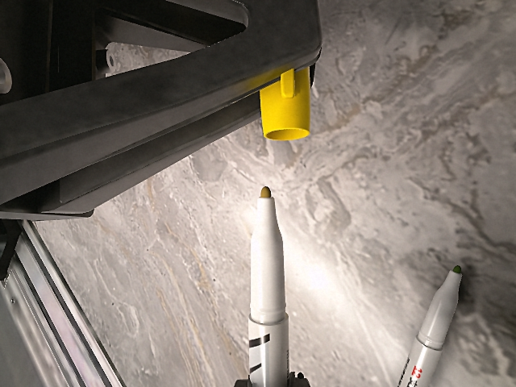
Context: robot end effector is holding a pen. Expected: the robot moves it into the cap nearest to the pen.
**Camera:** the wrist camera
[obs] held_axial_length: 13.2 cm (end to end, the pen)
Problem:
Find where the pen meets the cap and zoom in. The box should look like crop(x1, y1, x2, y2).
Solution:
crop(130, 90, 340, 300)
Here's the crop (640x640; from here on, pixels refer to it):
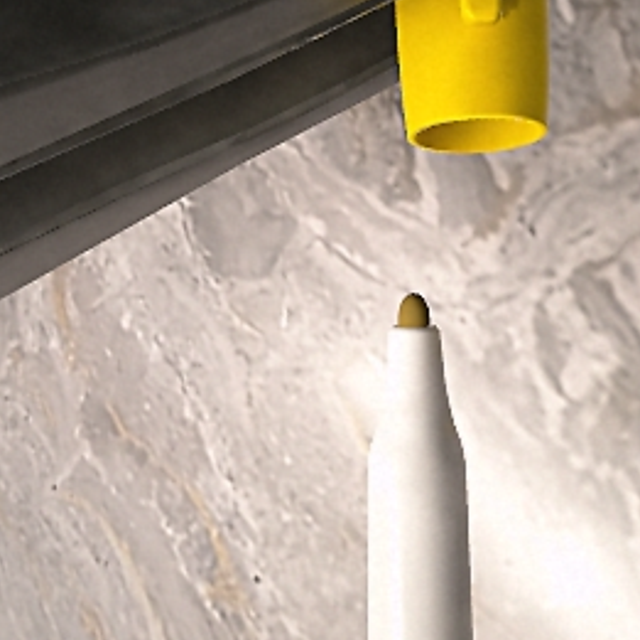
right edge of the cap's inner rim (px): [540, 133]
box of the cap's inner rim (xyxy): [415, 118, 539, 151]
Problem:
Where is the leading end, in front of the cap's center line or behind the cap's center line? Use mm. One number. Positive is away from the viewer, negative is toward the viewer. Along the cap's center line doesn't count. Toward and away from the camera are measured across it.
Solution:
+2.8
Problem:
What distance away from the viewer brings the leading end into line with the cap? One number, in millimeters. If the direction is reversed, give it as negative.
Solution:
-2.8
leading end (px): [413, 292]
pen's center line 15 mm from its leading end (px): [417, 479]
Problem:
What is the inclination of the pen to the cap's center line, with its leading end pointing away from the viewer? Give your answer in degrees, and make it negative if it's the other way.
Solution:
-11
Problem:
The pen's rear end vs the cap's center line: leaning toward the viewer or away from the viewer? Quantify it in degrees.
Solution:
away, 11 degrees
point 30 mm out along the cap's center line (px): [495, 531]
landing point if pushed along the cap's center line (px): [408, 148]
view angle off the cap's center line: 75 degrees
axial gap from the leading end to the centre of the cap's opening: 11.6 mm
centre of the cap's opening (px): [477, 136]
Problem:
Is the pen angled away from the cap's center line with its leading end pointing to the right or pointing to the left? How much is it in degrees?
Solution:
right, 1 degree
